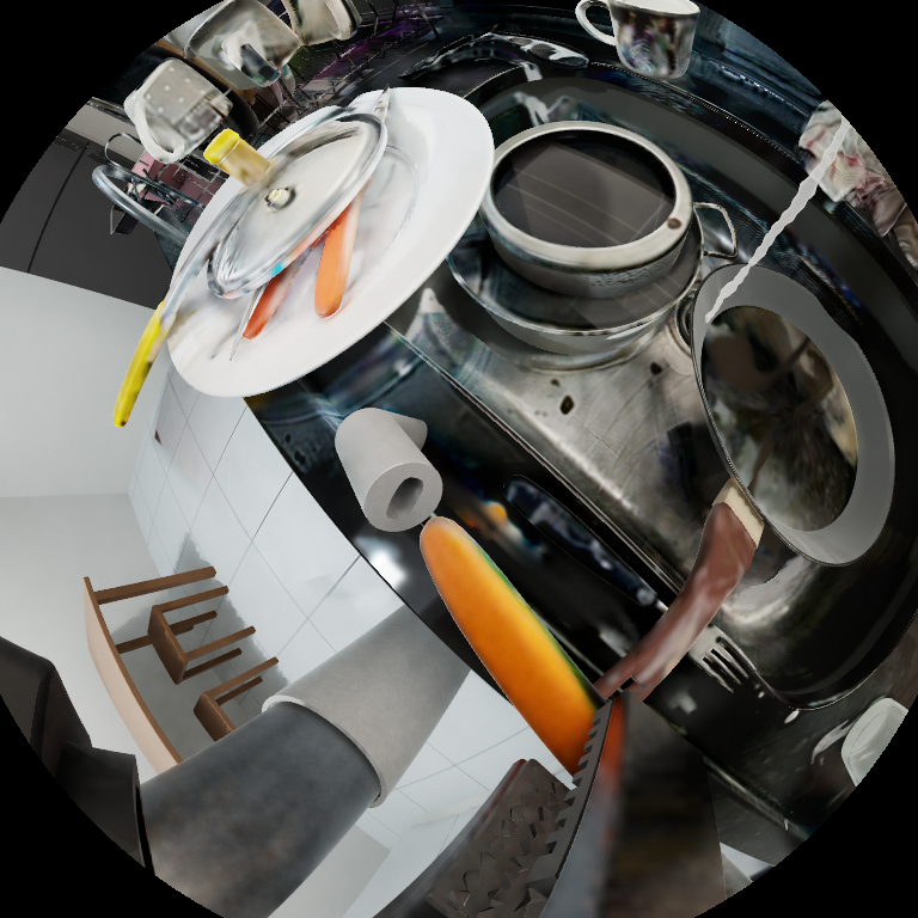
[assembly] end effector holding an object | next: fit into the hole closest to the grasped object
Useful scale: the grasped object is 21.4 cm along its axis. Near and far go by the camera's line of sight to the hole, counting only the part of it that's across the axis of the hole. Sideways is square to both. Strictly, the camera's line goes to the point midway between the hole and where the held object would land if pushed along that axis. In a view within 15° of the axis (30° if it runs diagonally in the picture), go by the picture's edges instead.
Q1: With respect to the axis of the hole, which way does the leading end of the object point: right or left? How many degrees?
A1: Right, 0.3°

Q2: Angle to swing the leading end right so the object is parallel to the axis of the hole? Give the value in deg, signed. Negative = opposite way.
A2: -0.3

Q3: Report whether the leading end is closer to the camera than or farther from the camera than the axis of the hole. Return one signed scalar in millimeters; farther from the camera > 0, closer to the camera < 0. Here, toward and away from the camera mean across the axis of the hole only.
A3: -5.6

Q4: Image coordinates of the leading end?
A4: (431, 527)

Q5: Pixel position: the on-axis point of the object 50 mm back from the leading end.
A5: (531, 667)

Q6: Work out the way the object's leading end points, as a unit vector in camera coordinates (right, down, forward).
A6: [-0.47, -0.49, 0.74]

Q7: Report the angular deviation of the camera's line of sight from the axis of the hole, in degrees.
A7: 43.0°

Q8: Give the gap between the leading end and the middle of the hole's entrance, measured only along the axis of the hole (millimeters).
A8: 22.2 mm

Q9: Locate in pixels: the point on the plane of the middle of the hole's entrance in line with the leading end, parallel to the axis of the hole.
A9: (403, 485)

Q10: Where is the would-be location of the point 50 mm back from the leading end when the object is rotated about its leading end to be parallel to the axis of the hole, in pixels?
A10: (532, 667)
